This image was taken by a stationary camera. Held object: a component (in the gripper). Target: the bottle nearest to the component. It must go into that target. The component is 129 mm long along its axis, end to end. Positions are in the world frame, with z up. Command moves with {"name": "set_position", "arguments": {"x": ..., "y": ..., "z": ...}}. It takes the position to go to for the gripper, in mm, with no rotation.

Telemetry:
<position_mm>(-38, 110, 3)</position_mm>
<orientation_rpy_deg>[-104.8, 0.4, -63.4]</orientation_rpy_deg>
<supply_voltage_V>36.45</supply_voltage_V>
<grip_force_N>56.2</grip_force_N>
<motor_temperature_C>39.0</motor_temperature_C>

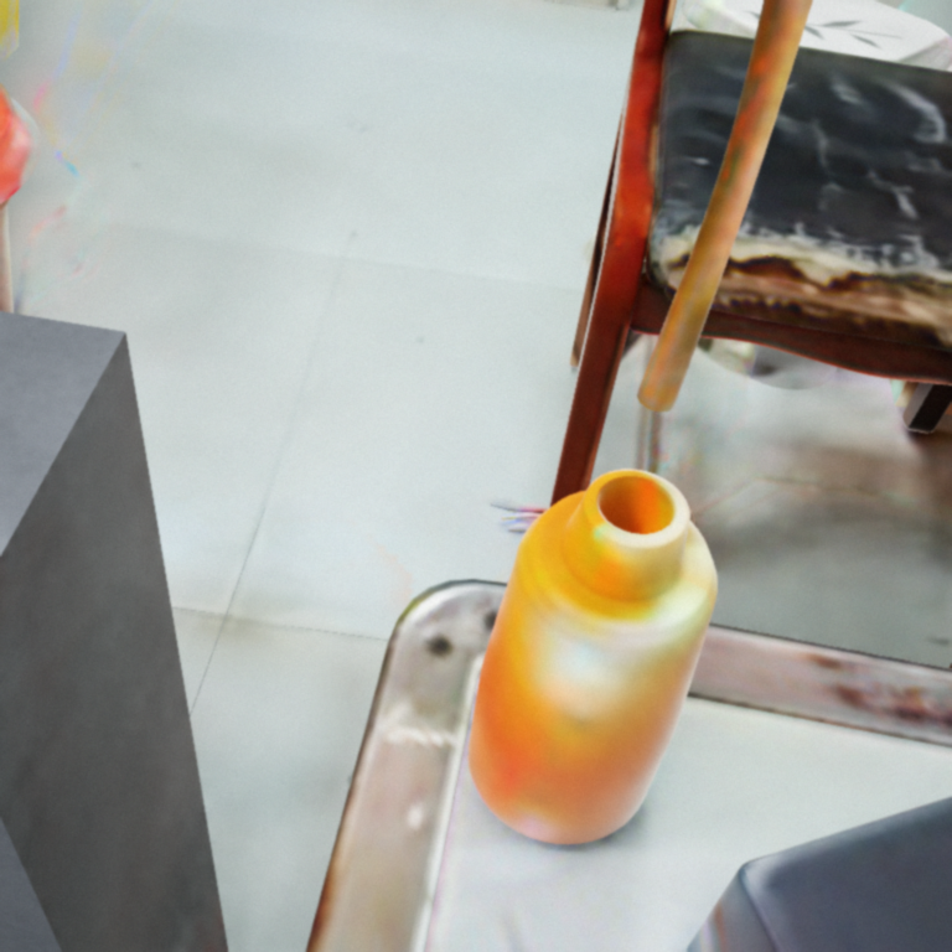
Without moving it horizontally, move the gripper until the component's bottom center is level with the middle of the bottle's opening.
{"name": "set_position", "arguments": {"x": -38, "y": 110, "z": -23}}
